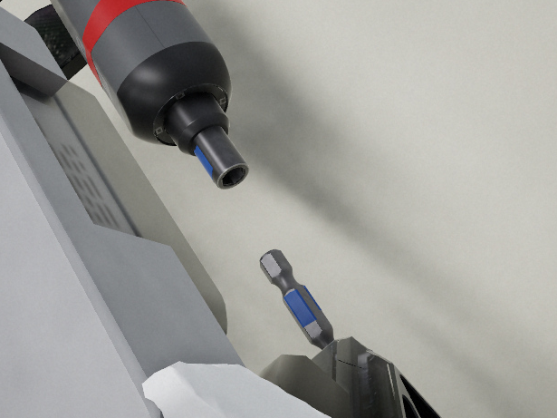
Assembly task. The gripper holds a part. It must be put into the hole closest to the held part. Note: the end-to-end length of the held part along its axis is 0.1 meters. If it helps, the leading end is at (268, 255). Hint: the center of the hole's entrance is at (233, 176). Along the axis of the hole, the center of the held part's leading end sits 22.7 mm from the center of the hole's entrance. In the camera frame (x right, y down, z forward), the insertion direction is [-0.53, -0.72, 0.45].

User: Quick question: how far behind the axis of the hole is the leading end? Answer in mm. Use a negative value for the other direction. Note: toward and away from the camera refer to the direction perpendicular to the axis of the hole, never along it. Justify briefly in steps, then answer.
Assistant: Leading end at (268, 255), hole at (233, 176)
Gap along the axis ≈ 22.7 mm
Pushed straight in, it lands at (226, 192)
Its miss has a component of 9.3 px away from the viewer
Scale that way ≈ 1.8 px/mm
Offset = 9.3 / 1.8 = 5.2 mm
Answer: 5.2

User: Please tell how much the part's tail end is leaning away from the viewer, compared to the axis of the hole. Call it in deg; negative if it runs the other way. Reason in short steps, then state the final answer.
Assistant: If it were straight, the part would be seen about 67° from end-on
It's seen about 68° from end-on
Its tail end leans 68 - 67 = 1° away from the viewer, so its leading end points toward the viewer
Answer: 1

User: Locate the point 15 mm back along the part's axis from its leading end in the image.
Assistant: (298, 301)

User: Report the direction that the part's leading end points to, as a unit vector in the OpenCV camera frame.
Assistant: [-0.53, -0.73, 0.43]

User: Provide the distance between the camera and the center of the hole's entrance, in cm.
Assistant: 19.0 cm

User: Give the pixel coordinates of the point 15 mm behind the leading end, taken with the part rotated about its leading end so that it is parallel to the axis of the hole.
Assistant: (298, 300)

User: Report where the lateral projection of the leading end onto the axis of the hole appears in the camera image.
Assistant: (276, 240)
